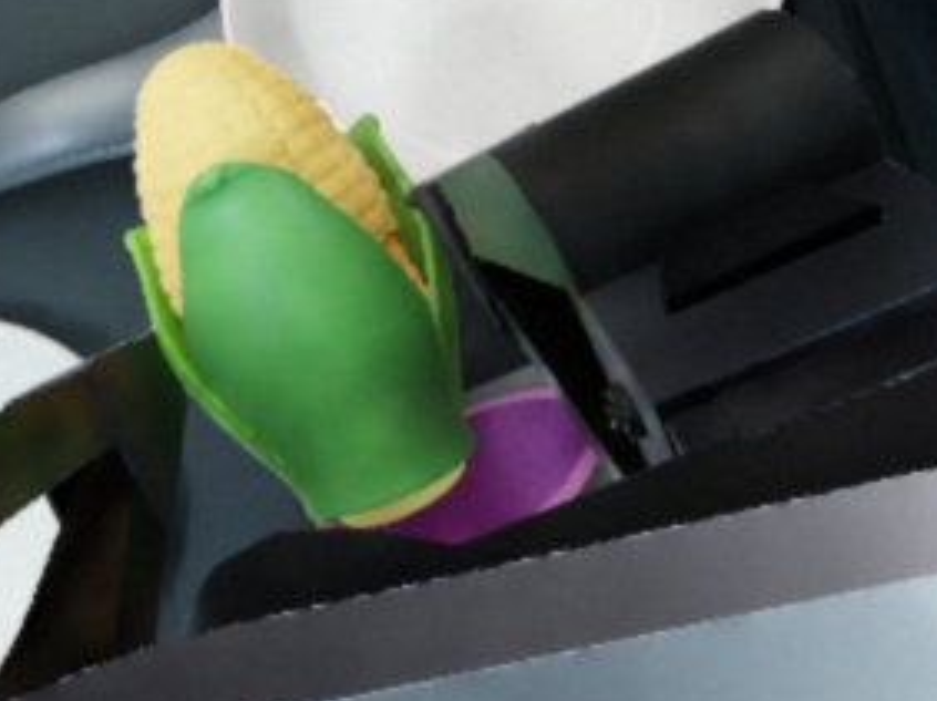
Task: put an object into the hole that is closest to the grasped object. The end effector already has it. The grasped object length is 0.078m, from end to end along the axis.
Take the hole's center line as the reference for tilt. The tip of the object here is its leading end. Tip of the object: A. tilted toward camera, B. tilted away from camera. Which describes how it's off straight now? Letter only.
A

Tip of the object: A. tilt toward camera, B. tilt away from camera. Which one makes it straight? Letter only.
B

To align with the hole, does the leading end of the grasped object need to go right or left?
right

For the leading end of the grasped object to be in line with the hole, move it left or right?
right

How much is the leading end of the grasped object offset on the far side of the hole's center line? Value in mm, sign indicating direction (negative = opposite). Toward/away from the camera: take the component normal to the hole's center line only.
-3
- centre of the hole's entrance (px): [460, 471]
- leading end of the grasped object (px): [402, 489]
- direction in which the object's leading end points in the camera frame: [0.45, 0.89, 0.11]
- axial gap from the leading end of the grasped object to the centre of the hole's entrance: 3 mm
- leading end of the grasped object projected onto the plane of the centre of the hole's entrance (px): [410, 505]
